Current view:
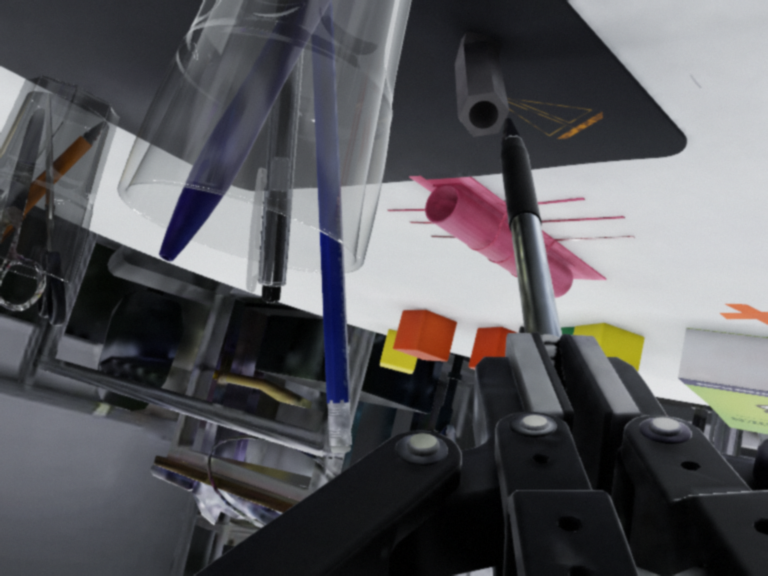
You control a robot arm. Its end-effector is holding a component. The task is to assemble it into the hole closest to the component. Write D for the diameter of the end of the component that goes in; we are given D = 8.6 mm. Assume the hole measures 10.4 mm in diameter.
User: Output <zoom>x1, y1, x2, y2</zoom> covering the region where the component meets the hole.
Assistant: <zoom>460, 60, 590, 190</zoom>
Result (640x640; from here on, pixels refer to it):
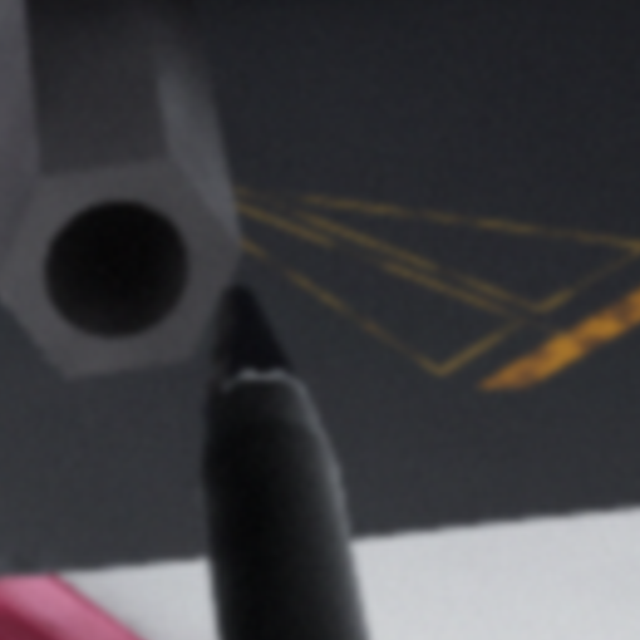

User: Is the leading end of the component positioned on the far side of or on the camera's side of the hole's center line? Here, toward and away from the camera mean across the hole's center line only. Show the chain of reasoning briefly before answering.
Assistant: Leading end at [237, 299], hole at [116, 270]
Gap along the axis ≈ 16.6 mm
Pushed straight in, it lands at [219, 207]
Its miss has a component of 41.9 px towards the camera
Scale that way ≈ 13.08 px/mm
Offset = 41.9 / 13.08 = 3.2 mm
Final answer: Camera's side

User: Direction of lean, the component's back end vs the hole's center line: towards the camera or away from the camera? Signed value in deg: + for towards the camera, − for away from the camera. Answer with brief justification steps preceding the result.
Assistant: If it were straight, the component would be seen about 23° from end-on
It's seen about 24° from end-on
Its back end leans 24 - 23 = 1° away from the camera, so its leading end points towards the camera
Final answer: -1

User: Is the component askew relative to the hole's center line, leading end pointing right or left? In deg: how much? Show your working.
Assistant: Leading end at [237, 299]
30 mm back along its center line: [270, 497]
If it were straight, that would be at [274, 491]
The difference has a component of 5.0 px left
At about 16.45 px/mm, that's 5.0 / 16.45 = 0.3 mm
Its back end leans asin(0.3 / 30) = 1° that way, so its leading end points right
Final answer: 1° right
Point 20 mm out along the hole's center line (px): [131, 384]
